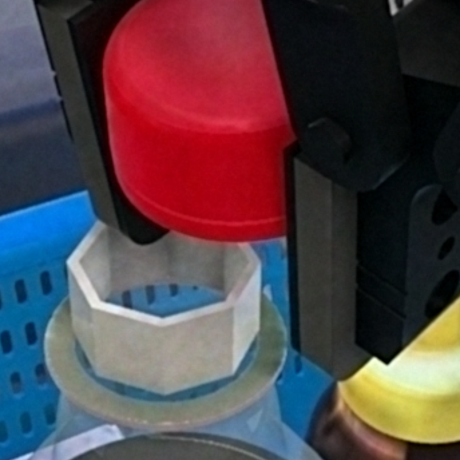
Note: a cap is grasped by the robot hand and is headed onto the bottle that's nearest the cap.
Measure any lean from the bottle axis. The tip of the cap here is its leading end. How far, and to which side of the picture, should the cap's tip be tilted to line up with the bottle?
5° to the left
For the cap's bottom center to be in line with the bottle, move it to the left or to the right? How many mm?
10.2 mm left
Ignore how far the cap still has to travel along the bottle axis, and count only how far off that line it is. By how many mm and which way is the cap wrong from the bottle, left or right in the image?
10.2 mm right
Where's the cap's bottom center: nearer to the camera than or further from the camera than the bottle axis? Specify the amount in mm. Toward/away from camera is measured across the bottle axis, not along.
9.1 mm nearer
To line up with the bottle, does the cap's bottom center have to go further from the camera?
yes
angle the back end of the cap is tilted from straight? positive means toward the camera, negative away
+7°
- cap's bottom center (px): (245, 148)
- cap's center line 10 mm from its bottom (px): (238, 83)
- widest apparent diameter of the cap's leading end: 262 px
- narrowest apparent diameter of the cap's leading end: 181 px
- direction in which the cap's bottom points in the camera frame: [0.01, 0.64, 0.77]
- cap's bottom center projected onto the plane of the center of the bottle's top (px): (243, 307)
